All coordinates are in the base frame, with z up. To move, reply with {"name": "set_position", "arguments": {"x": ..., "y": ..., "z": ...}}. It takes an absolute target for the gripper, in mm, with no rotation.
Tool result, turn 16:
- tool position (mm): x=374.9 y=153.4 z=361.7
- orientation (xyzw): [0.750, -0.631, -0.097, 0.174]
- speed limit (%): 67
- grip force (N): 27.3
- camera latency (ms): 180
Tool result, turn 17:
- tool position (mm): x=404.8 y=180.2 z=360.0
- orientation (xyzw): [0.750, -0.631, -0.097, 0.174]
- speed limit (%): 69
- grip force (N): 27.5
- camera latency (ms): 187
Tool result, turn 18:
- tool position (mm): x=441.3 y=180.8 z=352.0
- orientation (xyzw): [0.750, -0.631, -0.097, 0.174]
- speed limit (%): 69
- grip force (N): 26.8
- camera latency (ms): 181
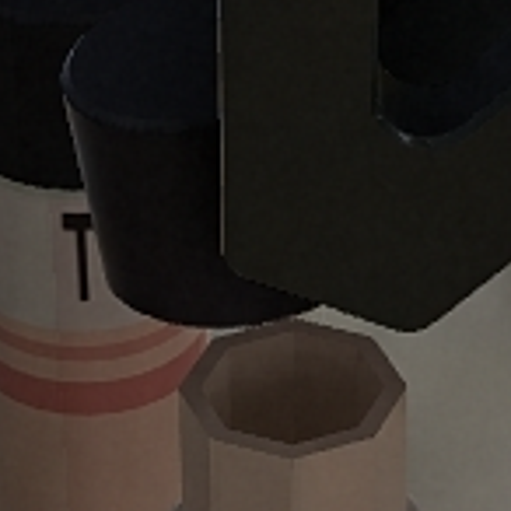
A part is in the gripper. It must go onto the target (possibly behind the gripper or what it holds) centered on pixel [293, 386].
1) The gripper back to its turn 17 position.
{"name": "set_position", "arguments": {"x": 404.8, "y": 180.2, "z": 360.0}}
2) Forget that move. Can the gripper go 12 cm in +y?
{"name": "set_position", "arguments": {"x": 441.3, "y": 300.8, "z": 352.0}}
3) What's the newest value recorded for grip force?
26.8 N
